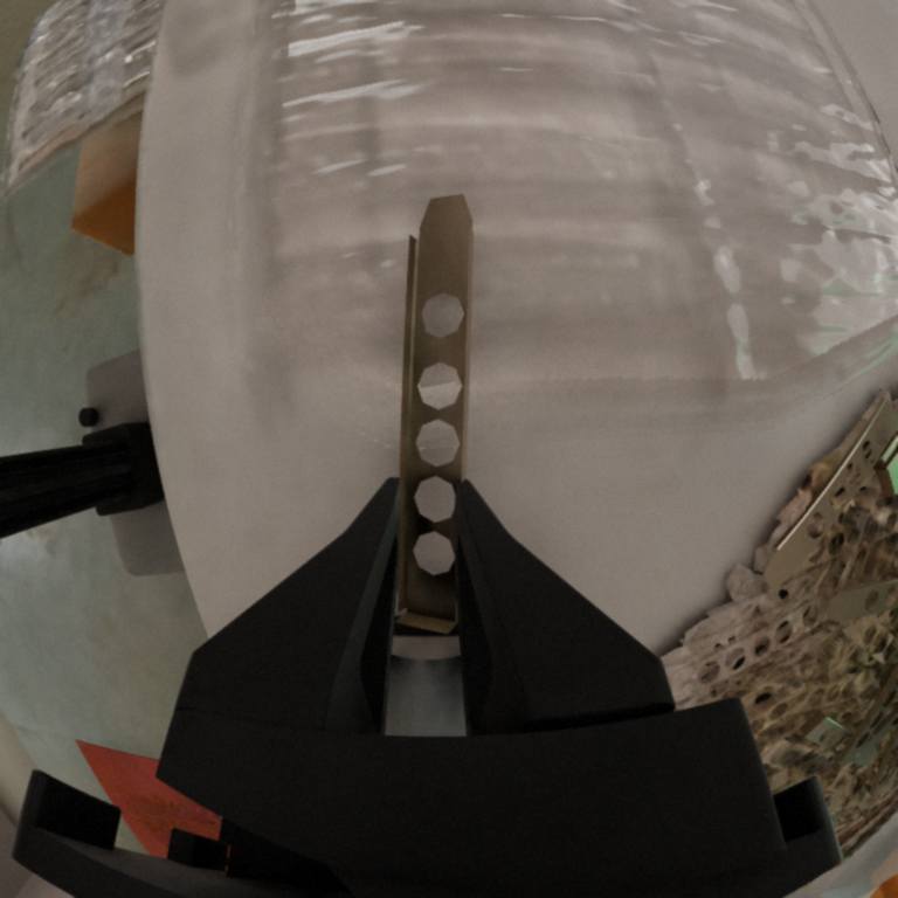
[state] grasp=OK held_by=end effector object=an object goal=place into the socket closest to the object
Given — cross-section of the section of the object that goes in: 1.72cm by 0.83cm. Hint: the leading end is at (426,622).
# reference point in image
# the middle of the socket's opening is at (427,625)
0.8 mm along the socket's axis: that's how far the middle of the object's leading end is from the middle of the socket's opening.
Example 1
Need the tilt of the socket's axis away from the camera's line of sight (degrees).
62.0°
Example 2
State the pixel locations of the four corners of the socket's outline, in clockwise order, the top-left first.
(392,616), (462,616), (465,635), (388,635)
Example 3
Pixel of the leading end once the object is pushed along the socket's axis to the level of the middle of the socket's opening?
(426,624)
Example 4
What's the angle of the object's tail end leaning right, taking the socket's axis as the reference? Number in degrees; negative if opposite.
+0.8
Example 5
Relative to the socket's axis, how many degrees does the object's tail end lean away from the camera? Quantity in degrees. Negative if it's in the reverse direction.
+0.1
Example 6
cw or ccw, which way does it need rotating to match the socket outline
ccw
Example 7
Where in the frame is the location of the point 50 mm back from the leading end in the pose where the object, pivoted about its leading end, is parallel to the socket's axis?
(426,440)
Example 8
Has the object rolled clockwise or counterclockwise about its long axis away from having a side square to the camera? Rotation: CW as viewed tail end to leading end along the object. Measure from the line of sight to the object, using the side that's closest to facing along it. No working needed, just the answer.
clockwise
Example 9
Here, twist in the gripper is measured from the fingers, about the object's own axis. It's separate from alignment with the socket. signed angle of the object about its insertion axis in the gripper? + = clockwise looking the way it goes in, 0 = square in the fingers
+23.8°
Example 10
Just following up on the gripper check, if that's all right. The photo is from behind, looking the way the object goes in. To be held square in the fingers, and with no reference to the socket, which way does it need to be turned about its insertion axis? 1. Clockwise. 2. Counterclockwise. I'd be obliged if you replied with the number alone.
2
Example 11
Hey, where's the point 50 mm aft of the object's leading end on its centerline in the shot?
(429,440)
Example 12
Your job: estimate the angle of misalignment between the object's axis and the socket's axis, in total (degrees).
0.8°
